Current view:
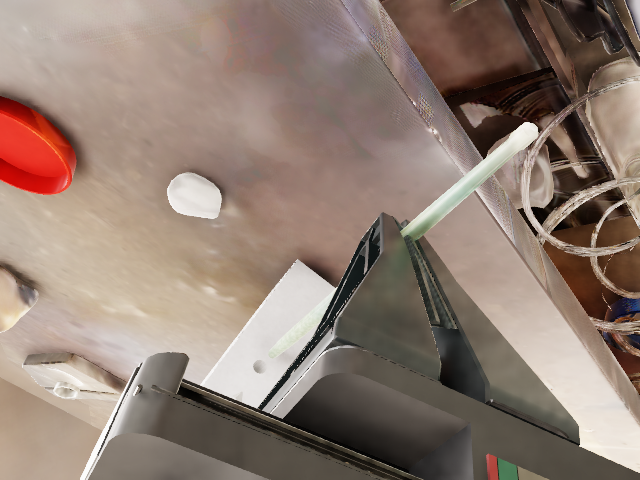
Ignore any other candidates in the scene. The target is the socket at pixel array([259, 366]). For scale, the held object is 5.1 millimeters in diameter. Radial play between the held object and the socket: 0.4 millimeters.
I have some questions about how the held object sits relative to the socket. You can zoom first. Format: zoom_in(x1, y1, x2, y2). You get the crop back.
zoom_in(230, 300, 330, 400)
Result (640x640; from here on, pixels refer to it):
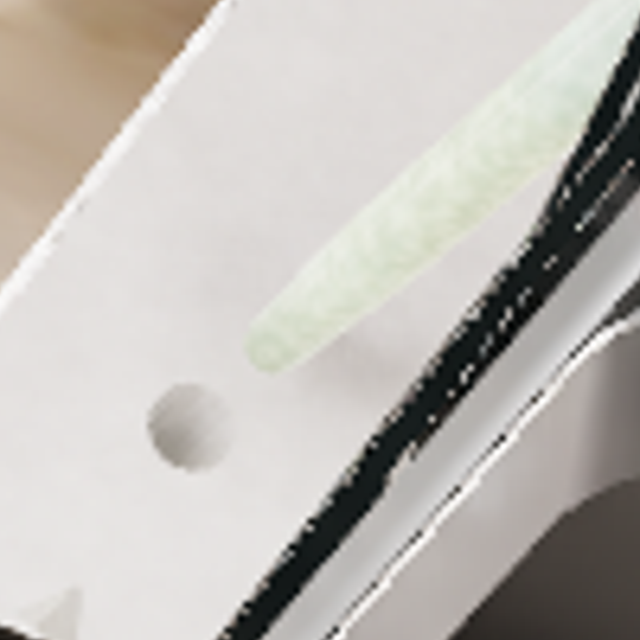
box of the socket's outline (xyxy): [147, 382, 235, 472]

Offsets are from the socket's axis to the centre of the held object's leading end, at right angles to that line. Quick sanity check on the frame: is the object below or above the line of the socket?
Above

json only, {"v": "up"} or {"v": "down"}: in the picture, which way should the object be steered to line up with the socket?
{"v": "down"}
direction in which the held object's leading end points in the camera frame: [-0.39, 0.44, 0.81]

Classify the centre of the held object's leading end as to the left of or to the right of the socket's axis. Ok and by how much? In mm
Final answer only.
3.9 mm right

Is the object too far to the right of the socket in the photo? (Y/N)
Y
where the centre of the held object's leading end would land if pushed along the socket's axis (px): [252, 364]
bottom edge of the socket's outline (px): [189, 472]
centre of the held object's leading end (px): [267, 349]
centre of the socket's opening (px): [191, 427]
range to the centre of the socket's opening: 26.1 cm

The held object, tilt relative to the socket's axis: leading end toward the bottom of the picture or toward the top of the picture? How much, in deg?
1° up
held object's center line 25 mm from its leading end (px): [406, 229]
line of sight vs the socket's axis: 24°
